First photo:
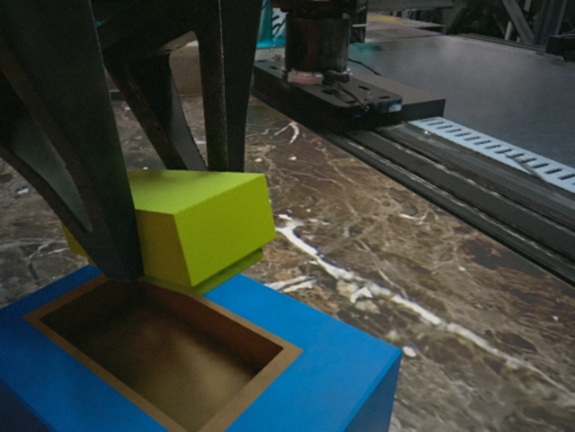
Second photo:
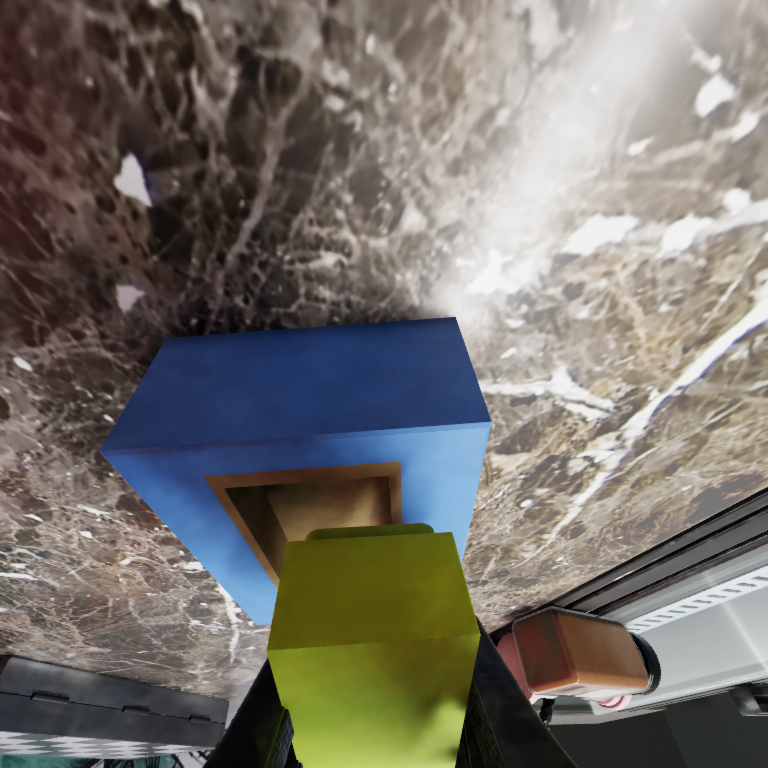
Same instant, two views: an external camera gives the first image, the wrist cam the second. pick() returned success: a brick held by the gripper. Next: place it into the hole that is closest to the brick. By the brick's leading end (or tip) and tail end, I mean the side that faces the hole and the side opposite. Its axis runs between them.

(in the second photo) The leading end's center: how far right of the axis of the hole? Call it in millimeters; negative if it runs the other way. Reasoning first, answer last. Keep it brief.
Leading end at (373, 611), hole at (329, 549)
Gap along the axis ≈ 17.8 mm
Pushed straight in, it lands at (370, 538)
Its miss has a component of 41.6 px right
Scale that way ≈ 3.64 px/mm
Offset = 41.6 / 3.64 = 11.4 mm
Final answer: 11.4
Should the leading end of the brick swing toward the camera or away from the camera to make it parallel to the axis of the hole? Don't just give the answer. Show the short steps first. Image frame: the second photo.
If it were straight, the brick would be seen about 73° from end-on
It's seen about 59° from end-on
Its tail end leans 73 - 59 = 14° toward the camera, so its leading end points away from the camera
Final answer: Toward
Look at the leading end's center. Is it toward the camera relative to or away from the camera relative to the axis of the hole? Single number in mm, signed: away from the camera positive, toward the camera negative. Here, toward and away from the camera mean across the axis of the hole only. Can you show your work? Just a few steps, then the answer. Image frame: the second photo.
The second photo: leading end at (373, 611), hole at (329, 549)
The first photo: leading end at (170, 260), hole at (157, 333)
Let g be the gap along the axis, d the offset away from the second photo's camera, and s the offset to the right in the second photo
s ≈ 11.4 mm
In the second photo it looks 13.5 mm out along the axis: 0.91 g + 0.41 d - 0.02 s = 13.5
In the first photo it looks 20.7 mm out along the axis: 0.76 g - 0.57 d + 0.31 s = 20.7
Solving: g = 17.9 mm, d = -6.2 mm
Final answer: -6.2
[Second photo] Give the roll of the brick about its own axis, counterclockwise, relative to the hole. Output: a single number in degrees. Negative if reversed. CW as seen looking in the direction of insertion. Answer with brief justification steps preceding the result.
Across its leading end, its midline runs from (317, 615) to (428, 607)
Matched to the hole, that would run from (317, 616) to (428, 605)
So it's rolled about 3° clockwise
Final answer: -3
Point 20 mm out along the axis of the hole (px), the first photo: (149, 278)
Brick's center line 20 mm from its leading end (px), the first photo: (154, 198)
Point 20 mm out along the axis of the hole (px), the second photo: (325, 631)
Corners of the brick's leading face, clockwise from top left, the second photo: (303, 528), (435, 520), (423, 671), (326, 678)
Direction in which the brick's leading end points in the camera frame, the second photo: [-0.06, -0.48, 0.88]
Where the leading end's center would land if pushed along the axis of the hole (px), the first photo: (176, 306)
